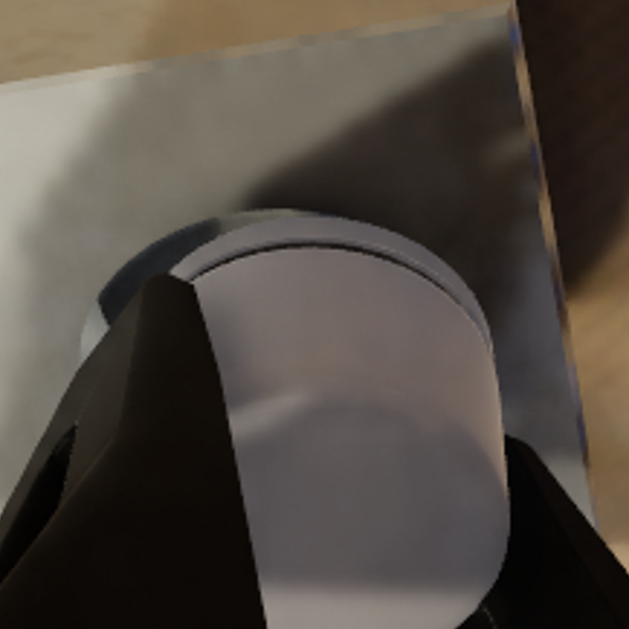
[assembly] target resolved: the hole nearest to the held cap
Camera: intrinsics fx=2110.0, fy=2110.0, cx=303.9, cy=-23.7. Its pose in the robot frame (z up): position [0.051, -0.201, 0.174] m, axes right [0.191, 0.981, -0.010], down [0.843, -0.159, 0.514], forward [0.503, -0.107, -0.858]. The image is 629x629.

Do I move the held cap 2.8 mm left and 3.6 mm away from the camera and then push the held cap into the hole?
Yes. It's already straight, so go ahead.
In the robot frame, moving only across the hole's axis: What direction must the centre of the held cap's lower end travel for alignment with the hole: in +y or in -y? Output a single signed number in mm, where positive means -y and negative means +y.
3.5
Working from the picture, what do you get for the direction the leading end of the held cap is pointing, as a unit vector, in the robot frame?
[0.01, 0.01, -1.00]
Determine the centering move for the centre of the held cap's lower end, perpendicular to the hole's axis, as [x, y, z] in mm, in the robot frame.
[3.0, -3.5, 0.0]
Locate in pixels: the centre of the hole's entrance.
(281, 371)
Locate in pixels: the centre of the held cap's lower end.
(313, 358)
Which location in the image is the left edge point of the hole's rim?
(79, 367)
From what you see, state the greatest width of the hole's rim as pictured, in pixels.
403 px
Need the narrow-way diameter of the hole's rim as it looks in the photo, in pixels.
306 px
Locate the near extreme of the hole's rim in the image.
(283, 209)
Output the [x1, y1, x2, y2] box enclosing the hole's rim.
[79, 210, 482, 516]
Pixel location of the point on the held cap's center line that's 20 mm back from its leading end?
(309, 529)
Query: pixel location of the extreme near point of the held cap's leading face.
(316, 214)
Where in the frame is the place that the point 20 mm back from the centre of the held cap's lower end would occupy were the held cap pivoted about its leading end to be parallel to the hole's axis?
(312, 531)
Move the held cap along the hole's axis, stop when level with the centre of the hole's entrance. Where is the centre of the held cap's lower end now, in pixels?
(313, 339)
